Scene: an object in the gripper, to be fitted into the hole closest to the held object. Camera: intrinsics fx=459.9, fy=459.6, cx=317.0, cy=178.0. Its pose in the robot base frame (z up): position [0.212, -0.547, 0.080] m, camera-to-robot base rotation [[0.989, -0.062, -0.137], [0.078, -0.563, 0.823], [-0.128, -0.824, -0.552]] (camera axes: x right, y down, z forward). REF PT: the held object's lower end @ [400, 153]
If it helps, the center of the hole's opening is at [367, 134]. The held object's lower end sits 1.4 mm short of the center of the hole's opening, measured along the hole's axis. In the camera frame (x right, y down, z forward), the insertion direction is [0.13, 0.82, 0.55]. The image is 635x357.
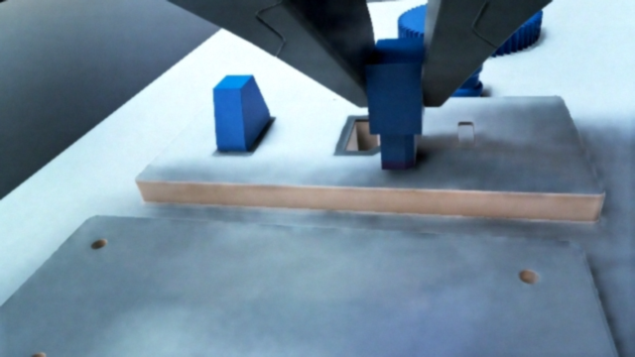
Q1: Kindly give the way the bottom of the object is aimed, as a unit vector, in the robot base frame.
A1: [-0.01, -0.07, -1.00]
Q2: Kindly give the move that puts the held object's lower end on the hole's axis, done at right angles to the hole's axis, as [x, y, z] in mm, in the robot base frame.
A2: [-8.5, 14.2, 0.0]
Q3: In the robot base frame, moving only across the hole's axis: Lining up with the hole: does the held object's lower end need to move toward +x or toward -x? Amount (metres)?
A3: 0.0085 m -x
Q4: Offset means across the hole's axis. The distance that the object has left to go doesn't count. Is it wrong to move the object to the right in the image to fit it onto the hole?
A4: Yes
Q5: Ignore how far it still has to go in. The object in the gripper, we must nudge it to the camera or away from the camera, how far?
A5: Away from the camera, 14.2 mm.
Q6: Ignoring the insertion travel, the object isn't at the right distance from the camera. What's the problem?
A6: It's too close to the camera.
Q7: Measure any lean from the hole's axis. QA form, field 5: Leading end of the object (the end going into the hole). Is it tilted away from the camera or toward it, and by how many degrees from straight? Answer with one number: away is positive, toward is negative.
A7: -3.8°
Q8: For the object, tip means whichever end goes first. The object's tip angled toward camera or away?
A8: toward
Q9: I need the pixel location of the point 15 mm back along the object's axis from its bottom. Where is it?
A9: [399, 98]
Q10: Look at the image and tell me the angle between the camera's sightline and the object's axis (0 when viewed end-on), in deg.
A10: 62.4
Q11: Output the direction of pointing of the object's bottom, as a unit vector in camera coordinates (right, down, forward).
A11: [0.12, 0.86, 0.50]
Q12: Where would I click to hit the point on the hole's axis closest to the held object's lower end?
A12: [366, 129]
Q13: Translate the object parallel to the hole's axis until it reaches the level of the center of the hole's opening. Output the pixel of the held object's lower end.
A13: [400, 158]
